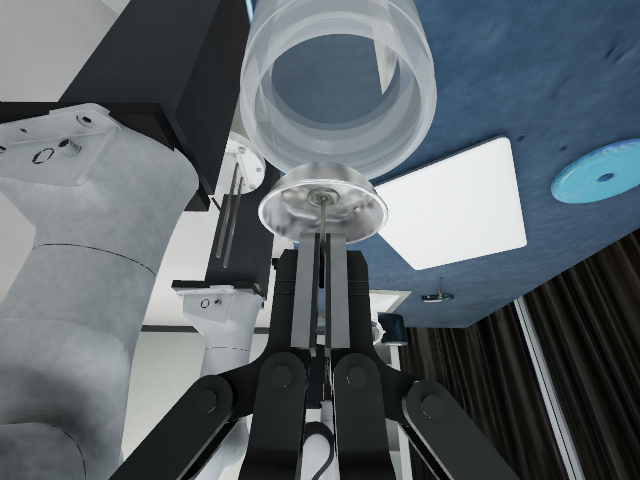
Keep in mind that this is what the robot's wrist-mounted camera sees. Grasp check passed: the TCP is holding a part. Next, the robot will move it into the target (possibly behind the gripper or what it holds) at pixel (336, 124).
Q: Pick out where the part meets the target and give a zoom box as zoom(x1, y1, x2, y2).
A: zoom(140, 0, 520, 380)
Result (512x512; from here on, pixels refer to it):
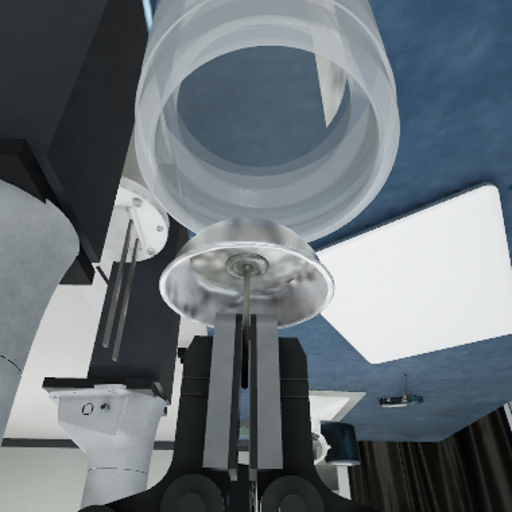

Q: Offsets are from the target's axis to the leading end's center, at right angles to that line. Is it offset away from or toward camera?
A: Away

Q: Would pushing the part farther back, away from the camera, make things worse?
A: Yes

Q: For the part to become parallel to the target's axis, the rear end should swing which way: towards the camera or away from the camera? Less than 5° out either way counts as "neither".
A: neither

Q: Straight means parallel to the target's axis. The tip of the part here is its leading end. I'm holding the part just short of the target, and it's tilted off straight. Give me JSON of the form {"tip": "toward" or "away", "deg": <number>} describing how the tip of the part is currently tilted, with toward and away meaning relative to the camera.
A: {"tip": "toward", "deg": 4}

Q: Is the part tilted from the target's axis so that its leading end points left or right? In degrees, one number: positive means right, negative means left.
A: 0

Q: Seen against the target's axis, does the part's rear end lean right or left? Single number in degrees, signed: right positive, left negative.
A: 0
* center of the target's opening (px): (264, 167)
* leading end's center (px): (247, 251)
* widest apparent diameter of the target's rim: 228 px
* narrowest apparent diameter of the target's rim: 193 px
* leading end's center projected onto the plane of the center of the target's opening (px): (247, 238)
